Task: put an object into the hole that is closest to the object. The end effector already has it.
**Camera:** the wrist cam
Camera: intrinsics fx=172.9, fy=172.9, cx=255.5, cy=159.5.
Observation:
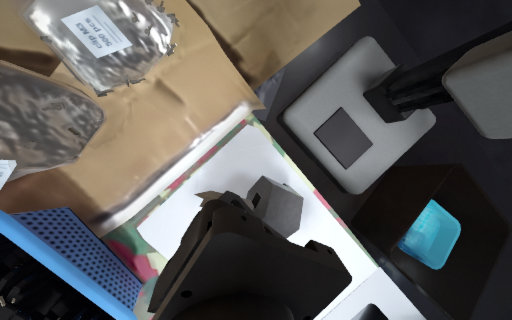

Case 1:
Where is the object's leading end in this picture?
x=249, y=207
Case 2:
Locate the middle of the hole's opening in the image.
x=255, y=201
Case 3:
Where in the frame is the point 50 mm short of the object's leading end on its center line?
x=203, y=198
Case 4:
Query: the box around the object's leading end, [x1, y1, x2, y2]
[244, 200, 254, 216]
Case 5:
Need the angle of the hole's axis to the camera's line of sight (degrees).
65°
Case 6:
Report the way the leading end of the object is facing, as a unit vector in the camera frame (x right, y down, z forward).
[0.76, 0.32, 0.56]
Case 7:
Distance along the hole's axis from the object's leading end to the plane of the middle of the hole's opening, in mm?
2.5 mm
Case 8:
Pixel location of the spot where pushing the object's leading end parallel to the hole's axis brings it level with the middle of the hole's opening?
x=251, y=208
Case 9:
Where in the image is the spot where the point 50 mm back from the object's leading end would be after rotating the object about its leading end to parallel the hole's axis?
x=203, y=190
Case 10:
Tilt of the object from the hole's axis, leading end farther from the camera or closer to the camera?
Farther
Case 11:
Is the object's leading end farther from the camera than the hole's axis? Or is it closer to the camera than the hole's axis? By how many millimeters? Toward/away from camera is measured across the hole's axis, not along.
Unclear from this view: somewhere between 1.0 mm closer and 9.0 mm farther. I'd look again from closer, or from another side.
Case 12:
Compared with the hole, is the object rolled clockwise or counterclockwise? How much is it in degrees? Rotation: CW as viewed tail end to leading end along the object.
Can't tell exactly from this view: probably between 43° clockwise and 5° clockwise. A closer look or another angle would help.
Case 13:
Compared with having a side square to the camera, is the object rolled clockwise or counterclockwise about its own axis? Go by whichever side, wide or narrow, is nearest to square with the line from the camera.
Clockwise
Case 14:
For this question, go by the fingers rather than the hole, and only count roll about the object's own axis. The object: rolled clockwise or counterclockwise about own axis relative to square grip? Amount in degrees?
Unclear from this view: somewhere between 5° clockwise and 33° counterclockwise. I'd look again from closer, or from another side.
